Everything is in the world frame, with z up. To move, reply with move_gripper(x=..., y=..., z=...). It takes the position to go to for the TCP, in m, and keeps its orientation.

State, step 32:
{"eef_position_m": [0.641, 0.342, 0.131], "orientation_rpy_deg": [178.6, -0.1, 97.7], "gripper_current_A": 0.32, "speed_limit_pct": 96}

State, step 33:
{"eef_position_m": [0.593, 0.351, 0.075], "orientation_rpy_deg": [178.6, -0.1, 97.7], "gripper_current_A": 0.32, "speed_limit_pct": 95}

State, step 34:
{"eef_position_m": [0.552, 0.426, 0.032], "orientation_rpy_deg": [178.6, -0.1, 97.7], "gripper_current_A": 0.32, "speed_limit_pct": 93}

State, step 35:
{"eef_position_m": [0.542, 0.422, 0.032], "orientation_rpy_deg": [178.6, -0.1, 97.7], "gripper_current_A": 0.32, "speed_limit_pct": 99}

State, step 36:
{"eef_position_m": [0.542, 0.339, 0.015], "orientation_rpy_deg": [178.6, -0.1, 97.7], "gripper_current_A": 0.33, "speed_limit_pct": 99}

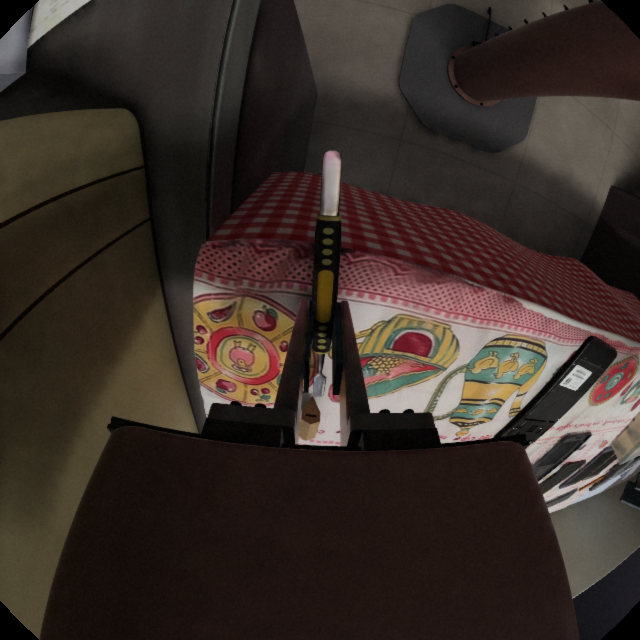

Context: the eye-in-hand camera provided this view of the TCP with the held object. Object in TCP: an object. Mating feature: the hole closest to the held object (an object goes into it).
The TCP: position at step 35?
[0.542, 0.422, 0.032]
